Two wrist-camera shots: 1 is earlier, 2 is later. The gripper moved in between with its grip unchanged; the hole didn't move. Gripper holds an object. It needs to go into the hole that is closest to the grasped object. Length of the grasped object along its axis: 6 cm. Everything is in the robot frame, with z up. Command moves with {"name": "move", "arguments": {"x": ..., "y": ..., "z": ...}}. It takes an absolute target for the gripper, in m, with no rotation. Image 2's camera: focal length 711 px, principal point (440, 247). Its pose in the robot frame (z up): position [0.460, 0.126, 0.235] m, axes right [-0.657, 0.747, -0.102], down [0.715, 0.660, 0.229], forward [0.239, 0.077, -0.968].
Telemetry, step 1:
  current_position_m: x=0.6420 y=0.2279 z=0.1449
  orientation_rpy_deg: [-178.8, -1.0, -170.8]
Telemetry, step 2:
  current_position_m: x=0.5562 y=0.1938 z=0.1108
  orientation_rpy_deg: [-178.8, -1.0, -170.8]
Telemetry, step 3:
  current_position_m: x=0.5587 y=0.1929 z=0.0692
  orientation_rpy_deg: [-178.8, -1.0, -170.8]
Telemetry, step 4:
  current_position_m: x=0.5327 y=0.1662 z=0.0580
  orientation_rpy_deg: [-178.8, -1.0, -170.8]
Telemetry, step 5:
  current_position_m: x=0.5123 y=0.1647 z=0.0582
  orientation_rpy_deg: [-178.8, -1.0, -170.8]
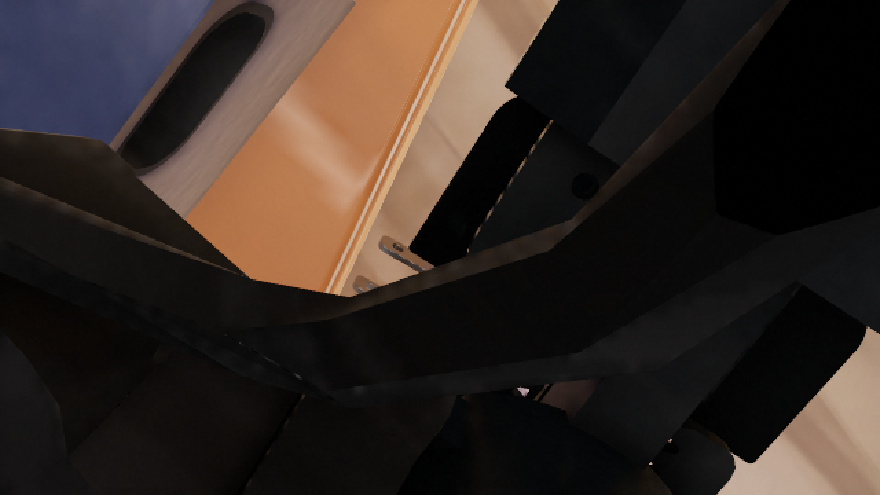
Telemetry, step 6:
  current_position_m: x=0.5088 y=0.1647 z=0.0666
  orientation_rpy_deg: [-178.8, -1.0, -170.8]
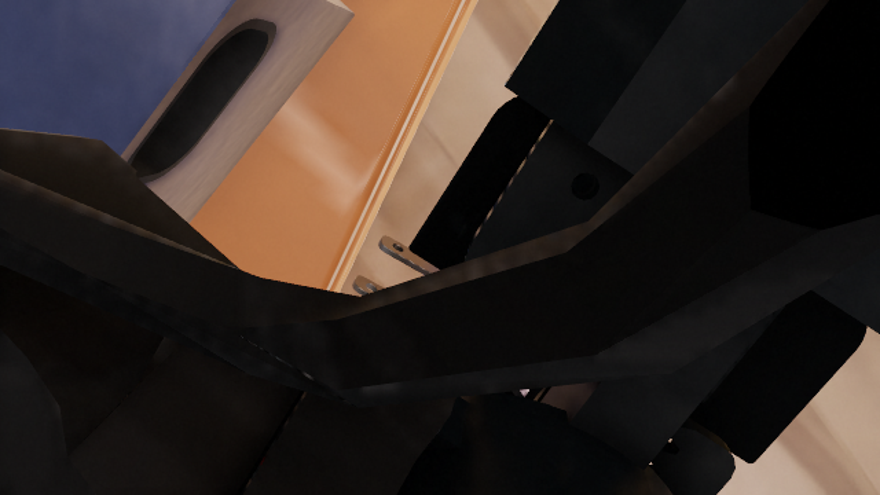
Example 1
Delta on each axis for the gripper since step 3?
x=-0.0499 y=-0.0282 z=-0.0026
